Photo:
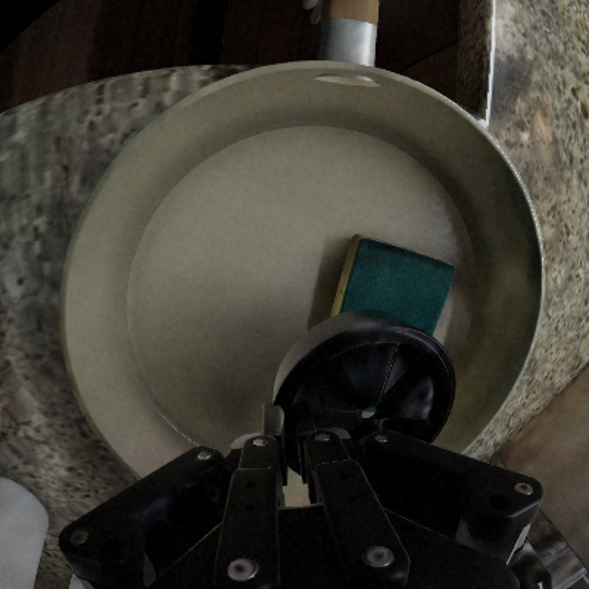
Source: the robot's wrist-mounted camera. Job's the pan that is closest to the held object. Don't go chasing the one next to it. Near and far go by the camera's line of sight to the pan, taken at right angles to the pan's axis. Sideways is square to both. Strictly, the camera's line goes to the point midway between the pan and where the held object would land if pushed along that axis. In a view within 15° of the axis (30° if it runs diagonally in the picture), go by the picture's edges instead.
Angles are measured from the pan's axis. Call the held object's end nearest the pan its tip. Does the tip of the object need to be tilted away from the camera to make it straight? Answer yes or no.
no
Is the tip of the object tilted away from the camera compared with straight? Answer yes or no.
yes
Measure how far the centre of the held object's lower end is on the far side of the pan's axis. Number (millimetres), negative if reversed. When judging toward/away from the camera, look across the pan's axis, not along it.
+17.7
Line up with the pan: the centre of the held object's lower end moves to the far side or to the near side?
near side
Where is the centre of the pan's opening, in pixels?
(340, 358)
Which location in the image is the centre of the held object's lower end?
(357, 386)
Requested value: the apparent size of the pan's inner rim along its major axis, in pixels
487
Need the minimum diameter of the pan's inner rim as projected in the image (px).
443
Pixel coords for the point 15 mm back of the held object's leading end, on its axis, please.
(366, 400)
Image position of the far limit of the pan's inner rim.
(417, 486)
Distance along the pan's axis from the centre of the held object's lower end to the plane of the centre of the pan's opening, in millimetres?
5.0 mm
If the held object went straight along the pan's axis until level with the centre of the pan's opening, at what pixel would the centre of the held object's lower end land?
(354, 382)
